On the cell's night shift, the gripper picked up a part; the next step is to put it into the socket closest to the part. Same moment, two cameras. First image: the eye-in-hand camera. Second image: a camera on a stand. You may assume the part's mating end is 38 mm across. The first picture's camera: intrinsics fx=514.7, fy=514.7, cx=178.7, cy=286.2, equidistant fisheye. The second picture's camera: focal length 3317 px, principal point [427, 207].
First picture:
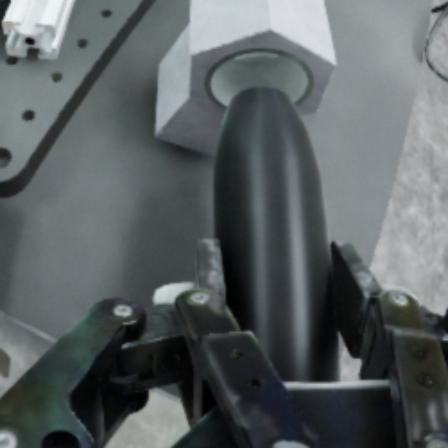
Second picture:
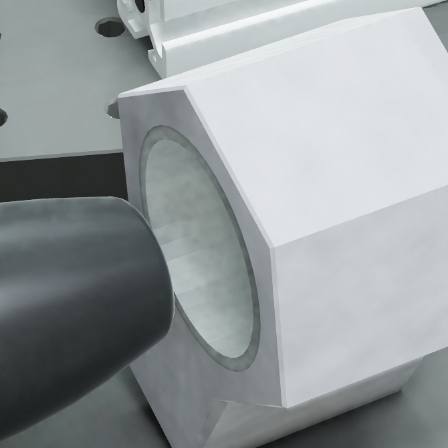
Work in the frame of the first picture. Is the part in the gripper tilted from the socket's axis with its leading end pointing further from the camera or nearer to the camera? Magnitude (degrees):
1 degree further
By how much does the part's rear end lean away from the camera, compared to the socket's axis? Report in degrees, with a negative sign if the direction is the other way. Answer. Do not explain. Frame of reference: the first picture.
-1
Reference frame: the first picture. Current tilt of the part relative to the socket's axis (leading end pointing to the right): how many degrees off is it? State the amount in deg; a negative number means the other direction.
-1
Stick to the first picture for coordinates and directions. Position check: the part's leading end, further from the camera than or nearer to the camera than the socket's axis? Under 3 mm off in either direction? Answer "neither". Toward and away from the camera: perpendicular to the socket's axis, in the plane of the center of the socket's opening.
neither
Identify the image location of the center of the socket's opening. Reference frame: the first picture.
[259, 84]
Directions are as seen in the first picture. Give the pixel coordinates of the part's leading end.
[260, 104]
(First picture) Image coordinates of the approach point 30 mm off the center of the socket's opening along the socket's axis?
[263, 147]
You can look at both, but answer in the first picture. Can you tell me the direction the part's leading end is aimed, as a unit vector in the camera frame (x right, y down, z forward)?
[0.00, -0.95, 0.31]
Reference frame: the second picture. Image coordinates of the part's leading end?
[143, 265]
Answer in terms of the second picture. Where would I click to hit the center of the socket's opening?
[198, 249]
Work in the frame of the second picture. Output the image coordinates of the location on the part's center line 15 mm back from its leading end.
[62, 294]
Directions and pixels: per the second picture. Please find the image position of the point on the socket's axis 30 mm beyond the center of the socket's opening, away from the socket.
[35, 307]
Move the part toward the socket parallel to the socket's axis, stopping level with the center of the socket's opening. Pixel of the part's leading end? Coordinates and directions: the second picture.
[197, 246]
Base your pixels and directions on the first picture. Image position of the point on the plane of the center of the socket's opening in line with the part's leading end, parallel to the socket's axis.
[258, 84]
